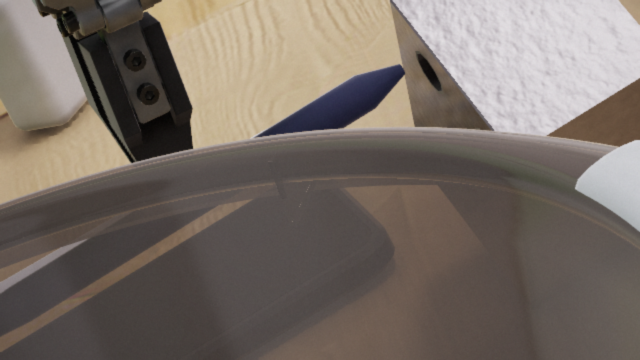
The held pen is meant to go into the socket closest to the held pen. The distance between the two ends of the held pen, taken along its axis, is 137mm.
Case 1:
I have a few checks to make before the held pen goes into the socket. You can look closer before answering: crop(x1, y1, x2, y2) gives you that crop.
crop(260, 0, 470, 210)
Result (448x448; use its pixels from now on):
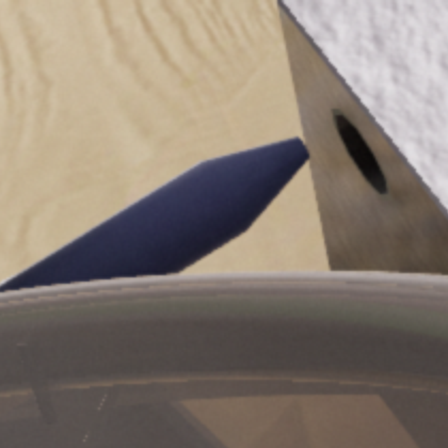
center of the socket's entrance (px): x=361, y=154
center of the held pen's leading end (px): x=303, y=147
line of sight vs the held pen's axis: 78°
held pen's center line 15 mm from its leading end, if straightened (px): x=206, y=205
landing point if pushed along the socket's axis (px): x=346, y=121
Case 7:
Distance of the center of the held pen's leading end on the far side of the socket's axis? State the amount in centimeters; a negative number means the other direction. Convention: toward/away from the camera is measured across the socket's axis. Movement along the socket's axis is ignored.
-0.3
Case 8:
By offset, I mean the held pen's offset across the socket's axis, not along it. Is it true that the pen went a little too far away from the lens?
No
